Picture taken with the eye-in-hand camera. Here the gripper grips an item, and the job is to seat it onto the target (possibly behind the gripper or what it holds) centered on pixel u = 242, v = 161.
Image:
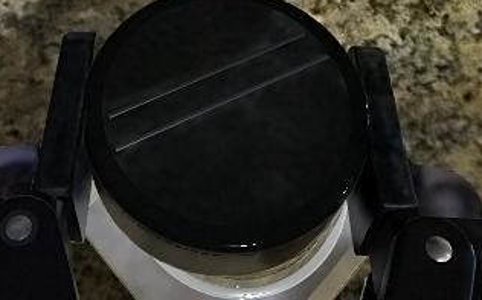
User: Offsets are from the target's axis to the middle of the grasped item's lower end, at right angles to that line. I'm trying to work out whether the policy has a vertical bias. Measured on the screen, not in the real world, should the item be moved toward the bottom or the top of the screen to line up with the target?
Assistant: Bottom
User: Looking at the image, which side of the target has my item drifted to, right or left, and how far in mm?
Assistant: Left, 6 mm
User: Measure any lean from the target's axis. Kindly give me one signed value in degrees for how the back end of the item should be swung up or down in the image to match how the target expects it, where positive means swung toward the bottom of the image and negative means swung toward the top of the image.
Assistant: +7°
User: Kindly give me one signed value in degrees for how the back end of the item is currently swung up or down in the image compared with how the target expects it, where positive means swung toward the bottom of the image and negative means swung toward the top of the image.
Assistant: -7°
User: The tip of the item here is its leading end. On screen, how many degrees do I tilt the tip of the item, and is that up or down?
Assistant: 7°, up
